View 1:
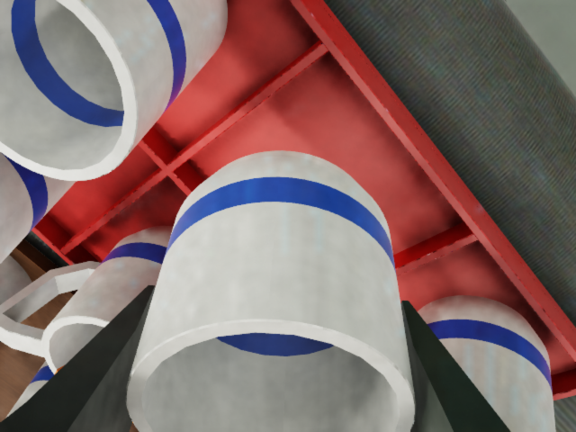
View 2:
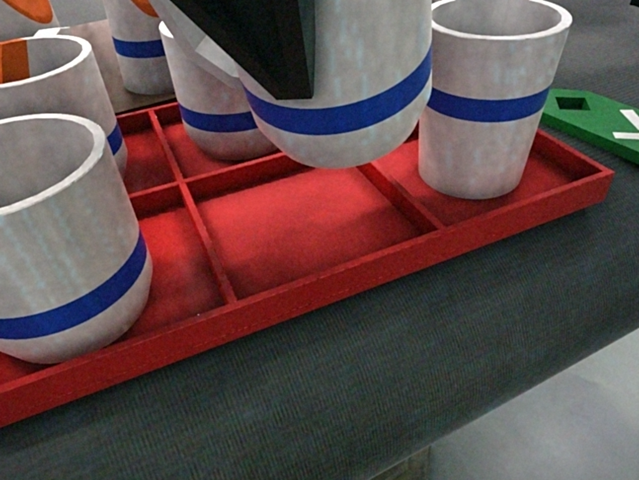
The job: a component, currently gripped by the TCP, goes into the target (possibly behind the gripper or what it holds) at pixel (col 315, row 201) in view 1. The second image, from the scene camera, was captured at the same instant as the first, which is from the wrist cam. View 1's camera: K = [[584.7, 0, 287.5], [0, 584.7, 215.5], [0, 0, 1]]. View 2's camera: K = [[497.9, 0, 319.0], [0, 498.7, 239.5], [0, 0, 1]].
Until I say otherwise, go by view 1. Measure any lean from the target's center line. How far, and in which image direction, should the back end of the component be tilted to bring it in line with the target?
14° to the left
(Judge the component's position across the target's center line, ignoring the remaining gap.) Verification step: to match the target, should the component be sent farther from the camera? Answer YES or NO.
YES
